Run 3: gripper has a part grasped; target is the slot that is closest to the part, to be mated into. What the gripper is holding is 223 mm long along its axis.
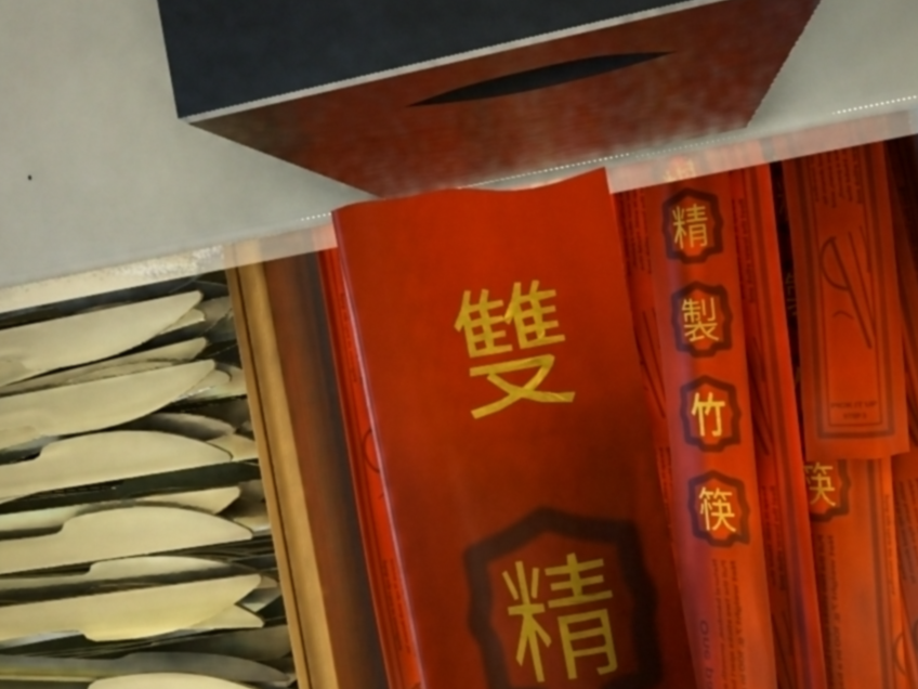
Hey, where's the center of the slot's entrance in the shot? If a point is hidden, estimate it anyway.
(539, 78)

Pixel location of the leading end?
(464, 183)

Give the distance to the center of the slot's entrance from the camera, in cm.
9.8 cm

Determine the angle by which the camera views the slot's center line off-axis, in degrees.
75.1

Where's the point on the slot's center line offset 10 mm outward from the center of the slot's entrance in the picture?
(556, 169)

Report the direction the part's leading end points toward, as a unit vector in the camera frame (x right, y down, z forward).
[-0.18, -0.98, -0.05]

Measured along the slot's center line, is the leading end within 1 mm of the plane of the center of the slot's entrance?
No

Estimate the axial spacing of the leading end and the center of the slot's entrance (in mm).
11.2

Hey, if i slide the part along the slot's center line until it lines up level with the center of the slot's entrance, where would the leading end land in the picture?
(443, 69)

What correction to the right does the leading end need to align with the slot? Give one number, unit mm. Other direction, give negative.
9.4

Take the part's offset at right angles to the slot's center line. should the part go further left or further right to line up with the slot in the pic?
further right

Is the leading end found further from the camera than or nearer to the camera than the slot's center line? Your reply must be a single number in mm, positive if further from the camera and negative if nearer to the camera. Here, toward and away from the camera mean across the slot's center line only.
-9.9

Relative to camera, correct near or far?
Far

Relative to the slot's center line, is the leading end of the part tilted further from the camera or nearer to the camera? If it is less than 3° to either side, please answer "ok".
Nearer

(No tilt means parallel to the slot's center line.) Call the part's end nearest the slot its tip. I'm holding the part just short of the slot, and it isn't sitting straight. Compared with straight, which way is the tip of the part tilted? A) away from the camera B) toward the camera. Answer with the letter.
B

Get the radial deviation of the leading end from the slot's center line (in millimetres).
13.6
